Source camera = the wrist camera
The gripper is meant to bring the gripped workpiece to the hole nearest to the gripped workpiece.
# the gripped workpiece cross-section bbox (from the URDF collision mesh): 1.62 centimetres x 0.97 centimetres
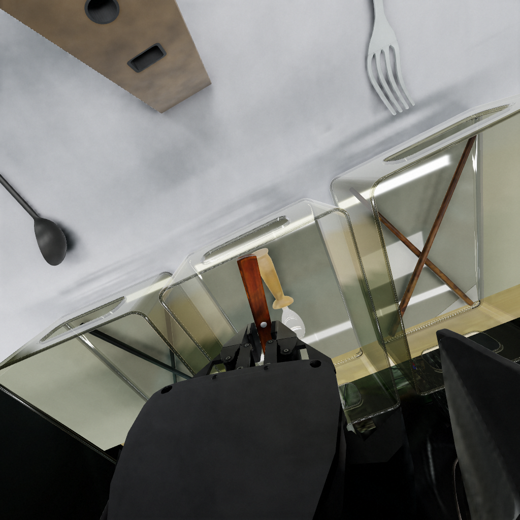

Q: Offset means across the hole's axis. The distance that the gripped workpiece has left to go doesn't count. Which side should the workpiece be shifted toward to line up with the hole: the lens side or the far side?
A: the lens side
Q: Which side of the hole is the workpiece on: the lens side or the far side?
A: the far side
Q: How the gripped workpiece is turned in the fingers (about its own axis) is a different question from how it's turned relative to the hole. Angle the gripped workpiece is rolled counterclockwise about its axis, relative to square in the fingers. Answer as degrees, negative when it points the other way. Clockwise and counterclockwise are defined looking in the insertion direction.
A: -10.1
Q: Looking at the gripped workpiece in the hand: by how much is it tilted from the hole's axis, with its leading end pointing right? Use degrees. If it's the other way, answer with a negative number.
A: +13.5
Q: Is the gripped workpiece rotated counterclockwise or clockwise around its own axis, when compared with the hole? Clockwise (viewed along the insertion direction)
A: Clockwise
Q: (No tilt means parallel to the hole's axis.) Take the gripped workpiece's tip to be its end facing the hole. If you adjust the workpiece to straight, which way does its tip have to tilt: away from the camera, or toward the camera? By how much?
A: Toward the camera, 7.8 degrees
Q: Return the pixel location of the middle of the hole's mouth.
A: (147, 58)
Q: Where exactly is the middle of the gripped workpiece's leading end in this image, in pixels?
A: (245, 255)
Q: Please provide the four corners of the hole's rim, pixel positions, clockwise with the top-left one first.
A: (129, 62), (156, 44), (164, 55), (139, 71)
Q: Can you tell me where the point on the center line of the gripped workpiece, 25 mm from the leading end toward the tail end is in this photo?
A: (253, 284)
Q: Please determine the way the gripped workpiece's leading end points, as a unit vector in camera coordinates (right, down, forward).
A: [-0.23, -0.94, -0.24]
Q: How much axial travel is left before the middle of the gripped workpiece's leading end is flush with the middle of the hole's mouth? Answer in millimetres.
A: 127.9 mm
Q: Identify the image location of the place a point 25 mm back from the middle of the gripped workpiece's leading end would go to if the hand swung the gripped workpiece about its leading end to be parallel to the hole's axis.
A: (258, 280)
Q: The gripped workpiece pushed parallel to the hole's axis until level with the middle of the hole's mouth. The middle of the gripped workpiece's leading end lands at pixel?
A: (144, 67)
